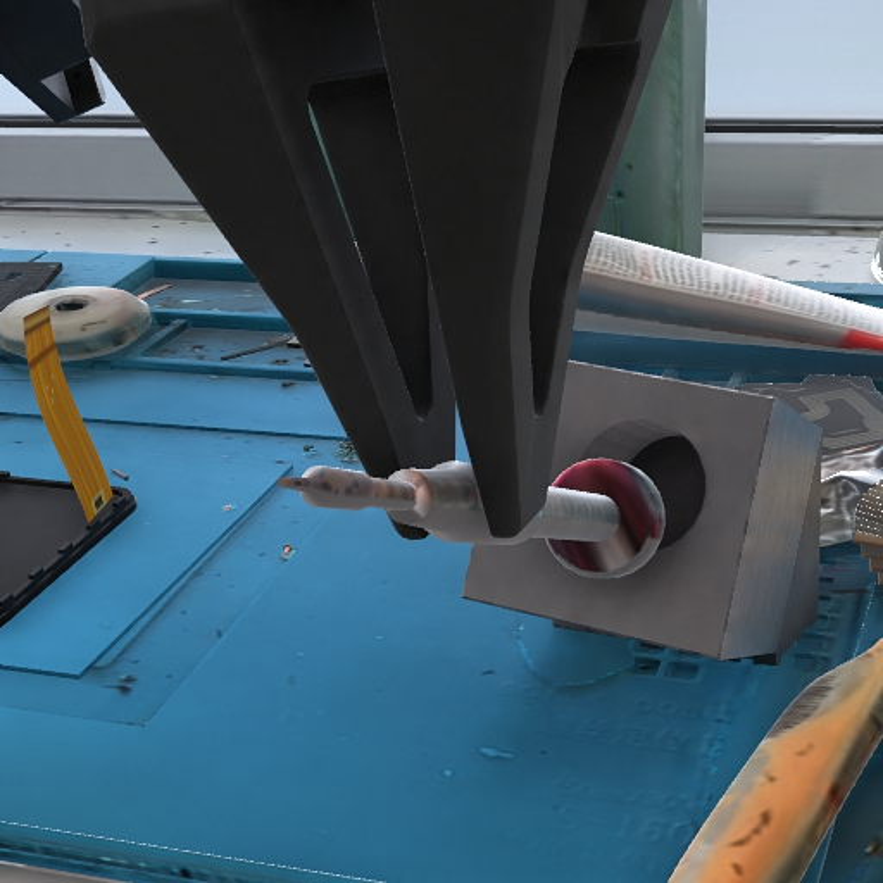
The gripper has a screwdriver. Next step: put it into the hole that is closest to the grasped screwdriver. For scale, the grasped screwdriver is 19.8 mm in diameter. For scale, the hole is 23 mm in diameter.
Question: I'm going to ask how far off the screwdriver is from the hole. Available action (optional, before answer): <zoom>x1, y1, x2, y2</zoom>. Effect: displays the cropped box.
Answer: <zoom>460, 350, 830, 720</zoom>
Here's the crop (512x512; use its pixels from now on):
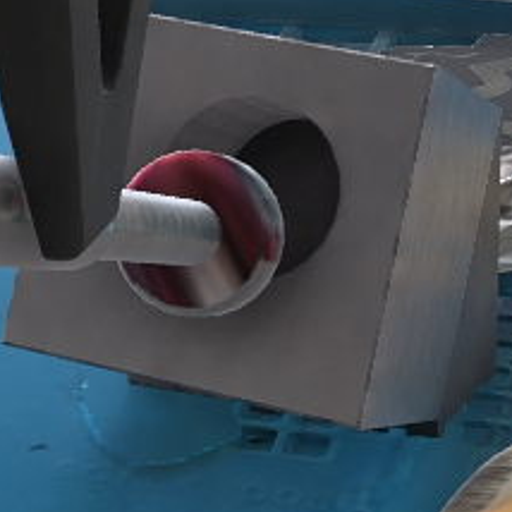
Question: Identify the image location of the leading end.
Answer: [205, 234]
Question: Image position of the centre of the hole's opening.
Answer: [248, 188]
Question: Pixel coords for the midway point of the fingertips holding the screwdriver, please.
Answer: [17, 246]
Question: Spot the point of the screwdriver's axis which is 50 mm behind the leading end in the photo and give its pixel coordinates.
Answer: [78, 220]
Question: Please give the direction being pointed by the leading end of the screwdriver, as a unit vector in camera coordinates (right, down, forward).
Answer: [0.35, 0.07, 0.93]
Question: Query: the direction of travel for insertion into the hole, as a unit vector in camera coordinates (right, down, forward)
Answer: [0.36, 0.09, 0.93]
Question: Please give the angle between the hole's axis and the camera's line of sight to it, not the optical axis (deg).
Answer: 15°
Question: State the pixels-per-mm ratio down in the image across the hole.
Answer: 8.1
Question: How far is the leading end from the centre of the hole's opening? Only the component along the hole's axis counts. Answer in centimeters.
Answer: Can't tell exactly from nearly end-on: roughly 0.00 to 2.60 cm. A look from the side would settle it.
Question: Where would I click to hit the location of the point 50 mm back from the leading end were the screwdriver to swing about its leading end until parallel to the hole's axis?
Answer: [76, 211]
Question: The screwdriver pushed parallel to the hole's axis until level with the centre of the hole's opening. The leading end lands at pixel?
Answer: [216, 236]
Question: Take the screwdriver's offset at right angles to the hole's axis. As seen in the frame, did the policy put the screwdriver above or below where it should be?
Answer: Below
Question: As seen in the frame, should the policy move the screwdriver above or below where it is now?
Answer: Above
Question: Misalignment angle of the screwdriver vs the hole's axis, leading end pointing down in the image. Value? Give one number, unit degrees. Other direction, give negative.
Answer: -1
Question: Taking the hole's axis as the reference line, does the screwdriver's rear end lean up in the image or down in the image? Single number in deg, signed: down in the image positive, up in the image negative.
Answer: +1
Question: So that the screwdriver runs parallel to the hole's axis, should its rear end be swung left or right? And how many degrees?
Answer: 0°
